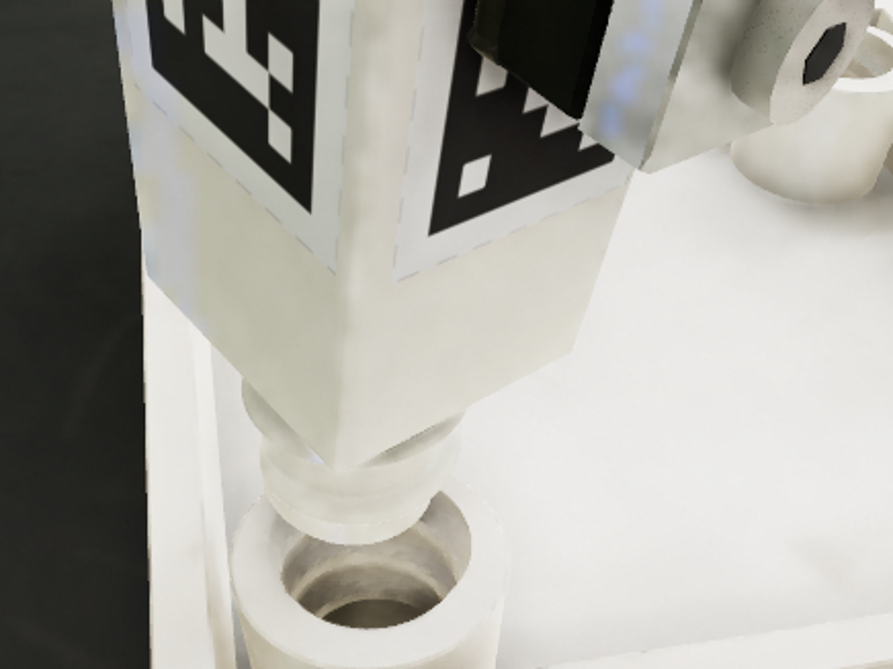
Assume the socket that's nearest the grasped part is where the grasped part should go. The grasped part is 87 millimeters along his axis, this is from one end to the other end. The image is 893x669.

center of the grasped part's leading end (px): x=348, y=482
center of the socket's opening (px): x=372, y=544
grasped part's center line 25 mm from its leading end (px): x=365, y=320
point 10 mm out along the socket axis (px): x=369, y=486
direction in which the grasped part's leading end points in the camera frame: [-0.18, 0.55, 0.82]
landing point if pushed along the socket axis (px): x=349, y=496
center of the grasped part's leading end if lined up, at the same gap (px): x=371, y=529
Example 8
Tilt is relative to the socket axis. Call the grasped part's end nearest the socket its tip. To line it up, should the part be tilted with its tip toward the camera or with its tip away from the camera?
Tilt it 3.1° with its tip toward the camera.
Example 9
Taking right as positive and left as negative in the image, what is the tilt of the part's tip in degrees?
-6.4°
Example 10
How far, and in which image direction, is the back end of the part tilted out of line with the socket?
6.4° to the right
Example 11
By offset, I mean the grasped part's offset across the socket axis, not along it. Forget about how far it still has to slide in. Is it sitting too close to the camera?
No
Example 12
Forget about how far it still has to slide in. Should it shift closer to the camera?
Yes
